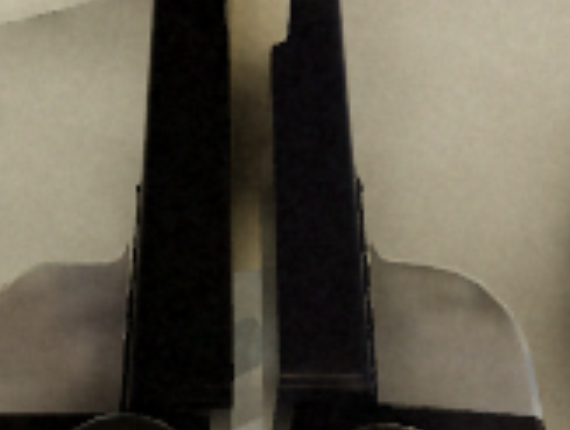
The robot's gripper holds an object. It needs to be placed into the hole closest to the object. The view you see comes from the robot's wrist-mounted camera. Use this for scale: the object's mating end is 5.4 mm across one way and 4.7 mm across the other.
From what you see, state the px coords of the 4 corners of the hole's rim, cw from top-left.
(202, 337), (254, 314), (280, 357), (226, 382)
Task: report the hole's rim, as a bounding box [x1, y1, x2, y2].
[202, 314, 280, 382]
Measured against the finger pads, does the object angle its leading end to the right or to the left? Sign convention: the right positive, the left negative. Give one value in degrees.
0
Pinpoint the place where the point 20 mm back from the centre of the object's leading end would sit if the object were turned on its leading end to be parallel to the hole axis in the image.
(247, 111)
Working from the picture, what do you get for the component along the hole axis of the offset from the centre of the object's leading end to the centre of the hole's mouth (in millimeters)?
14.6
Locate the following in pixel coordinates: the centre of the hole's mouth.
(240, 347)
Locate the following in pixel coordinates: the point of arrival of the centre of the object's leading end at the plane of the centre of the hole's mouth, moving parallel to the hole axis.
(235, 345)
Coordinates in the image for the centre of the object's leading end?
(240, 254)
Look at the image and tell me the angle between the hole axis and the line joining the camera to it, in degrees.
37
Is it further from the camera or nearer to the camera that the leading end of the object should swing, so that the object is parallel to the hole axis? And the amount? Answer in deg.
9° nearer
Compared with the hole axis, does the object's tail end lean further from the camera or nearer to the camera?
Nearer
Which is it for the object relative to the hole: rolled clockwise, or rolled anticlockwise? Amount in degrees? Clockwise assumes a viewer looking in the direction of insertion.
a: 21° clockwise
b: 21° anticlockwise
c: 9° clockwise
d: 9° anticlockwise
a
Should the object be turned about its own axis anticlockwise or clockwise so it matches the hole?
Anticlockwise
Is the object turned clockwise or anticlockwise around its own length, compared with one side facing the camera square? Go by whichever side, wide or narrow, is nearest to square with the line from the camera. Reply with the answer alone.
Anticlockwise
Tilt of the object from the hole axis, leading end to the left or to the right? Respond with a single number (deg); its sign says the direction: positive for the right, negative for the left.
-1
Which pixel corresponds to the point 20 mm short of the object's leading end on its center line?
(248, 135)
